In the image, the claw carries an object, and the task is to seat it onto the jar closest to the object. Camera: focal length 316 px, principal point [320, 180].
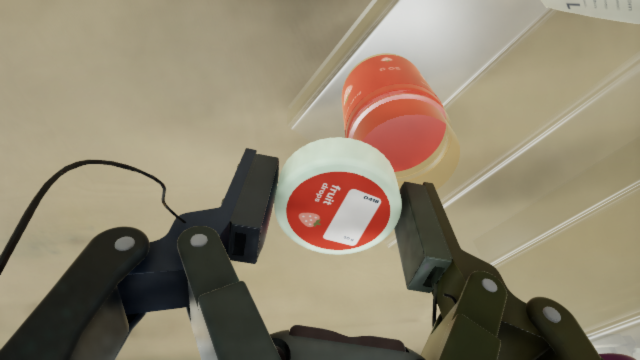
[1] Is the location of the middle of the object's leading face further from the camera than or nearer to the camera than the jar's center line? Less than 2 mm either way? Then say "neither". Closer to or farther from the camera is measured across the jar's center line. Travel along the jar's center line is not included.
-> Further
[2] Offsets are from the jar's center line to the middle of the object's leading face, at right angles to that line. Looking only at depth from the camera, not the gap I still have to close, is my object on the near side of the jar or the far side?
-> It's on the far side.
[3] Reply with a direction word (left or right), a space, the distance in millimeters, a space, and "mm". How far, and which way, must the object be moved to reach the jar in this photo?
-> right 33.3 mm
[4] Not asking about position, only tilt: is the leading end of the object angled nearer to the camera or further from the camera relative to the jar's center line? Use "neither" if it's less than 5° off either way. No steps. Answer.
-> neither
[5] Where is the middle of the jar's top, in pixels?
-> [406, 162]
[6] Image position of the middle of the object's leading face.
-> [336, 188]
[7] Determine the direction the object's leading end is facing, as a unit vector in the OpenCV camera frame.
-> [0.03, -0.58, 0.81]
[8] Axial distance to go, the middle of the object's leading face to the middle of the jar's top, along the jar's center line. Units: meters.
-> 0.0031 m
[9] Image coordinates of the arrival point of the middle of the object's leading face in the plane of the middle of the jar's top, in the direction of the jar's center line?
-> [336, 184]
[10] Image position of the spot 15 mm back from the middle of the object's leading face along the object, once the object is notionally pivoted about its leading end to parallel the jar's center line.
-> [337, 210]
